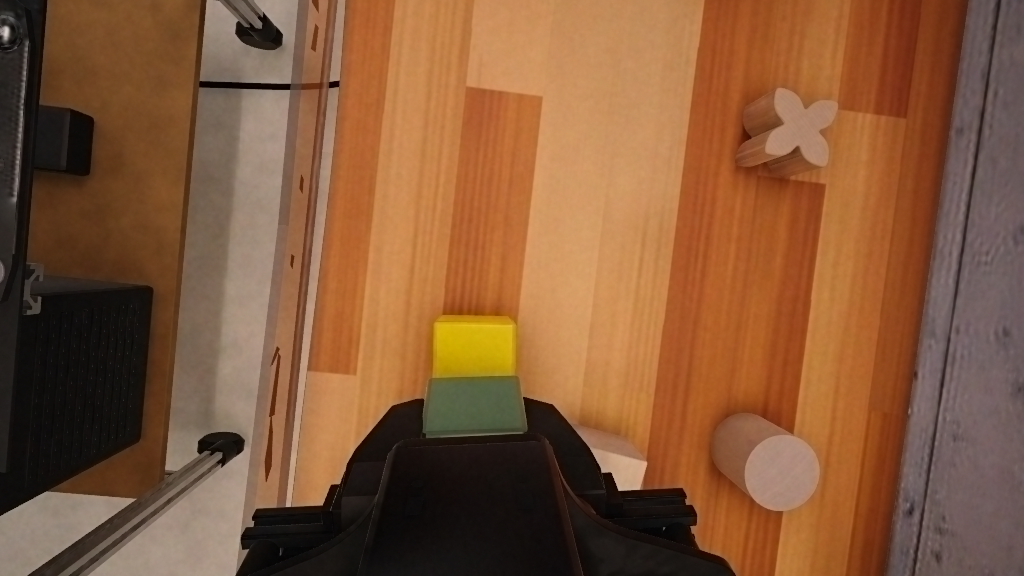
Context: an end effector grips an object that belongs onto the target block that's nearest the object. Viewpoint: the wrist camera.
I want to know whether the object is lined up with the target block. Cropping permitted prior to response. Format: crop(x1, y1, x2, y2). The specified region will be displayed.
crop(310, 250, 570, 510)
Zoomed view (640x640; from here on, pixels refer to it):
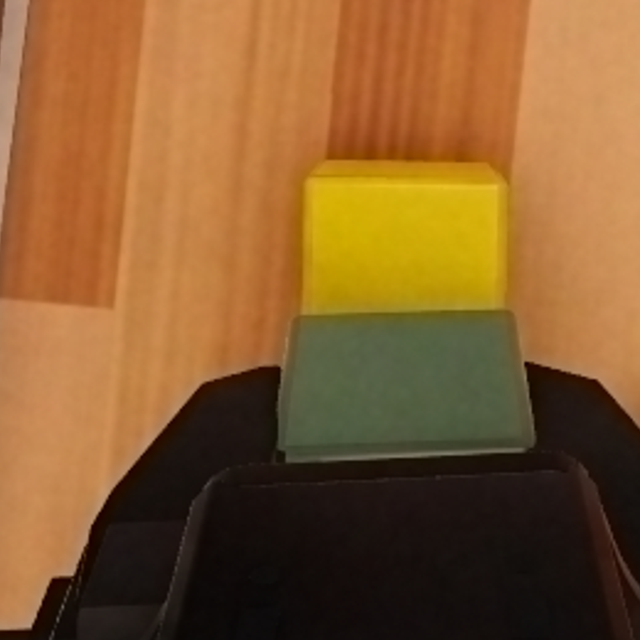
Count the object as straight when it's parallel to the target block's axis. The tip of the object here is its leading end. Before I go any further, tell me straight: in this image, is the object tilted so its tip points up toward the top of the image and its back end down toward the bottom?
Yes
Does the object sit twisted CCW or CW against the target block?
It sits twisted 2° CCW.
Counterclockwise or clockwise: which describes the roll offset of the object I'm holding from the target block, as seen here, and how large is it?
Counterclockwise, 2°.
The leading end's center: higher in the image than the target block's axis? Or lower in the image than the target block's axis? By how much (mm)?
12.7 mm lower
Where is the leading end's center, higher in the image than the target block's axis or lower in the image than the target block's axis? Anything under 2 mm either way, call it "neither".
lower
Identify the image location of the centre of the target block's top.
x=404, y=277
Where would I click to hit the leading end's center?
x=405, y=402
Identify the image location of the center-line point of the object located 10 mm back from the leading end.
x=405, y=450
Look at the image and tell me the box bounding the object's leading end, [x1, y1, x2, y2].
[288, 303, 516, 496]
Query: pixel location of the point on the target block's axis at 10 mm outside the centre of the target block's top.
x=403, y=291
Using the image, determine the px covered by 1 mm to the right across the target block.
7.2
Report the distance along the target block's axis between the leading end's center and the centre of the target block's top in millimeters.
Hard to tell when looking along the axis: about 7 to 27 mm. A look from the side would settle it.
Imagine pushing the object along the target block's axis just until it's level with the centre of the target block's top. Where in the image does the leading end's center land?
x=406, y=367
